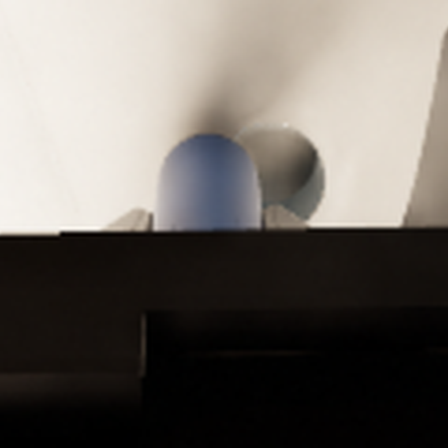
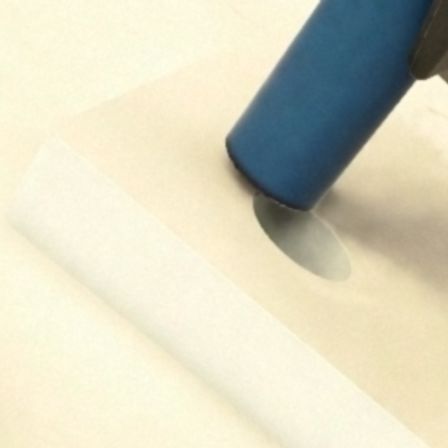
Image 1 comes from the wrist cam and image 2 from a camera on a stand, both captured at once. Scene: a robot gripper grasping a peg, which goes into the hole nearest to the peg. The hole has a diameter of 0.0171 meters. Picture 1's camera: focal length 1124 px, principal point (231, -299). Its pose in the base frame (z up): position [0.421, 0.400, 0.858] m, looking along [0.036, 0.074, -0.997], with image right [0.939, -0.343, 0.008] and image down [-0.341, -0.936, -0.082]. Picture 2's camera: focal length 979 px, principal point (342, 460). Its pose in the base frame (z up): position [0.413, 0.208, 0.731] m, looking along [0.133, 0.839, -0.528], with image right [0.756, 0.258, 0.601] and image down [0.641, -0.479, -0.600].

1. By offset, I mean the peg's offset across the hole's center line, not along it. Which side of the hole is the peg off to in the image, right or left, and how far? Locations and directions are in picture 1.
Left, 10 mm
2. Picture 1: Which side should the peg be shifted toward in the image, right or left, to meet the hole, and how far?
Right, 10 mm
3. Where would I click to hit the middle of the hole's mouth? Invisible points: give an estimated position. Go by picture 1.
(271, 179)
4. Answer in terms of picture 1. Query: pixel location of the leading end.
(207, 183)
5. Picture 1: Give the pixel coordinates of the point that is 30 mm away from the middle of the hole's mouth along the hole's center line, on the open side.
(280, 256)
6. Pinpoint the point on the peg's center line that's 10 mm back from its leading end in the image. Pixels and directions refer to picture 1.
(207, 207)
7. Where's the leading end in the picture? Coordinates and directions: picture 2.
(270, 173)
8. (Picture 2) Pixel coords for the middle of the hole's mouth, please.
(304, 235)
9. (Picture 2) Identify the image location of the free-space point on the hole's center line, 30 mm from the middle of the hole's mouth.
(442, 64)
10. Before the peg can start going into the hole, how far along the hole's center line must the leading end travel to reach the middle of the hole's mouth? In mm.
2 mm
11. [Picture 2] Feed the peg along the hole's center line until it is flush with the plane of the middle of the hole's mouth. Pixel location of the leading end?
(261, 184)
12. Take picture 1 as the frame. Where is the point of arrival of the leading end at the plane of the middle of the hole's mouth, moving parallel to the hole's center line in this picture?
(207, 178)
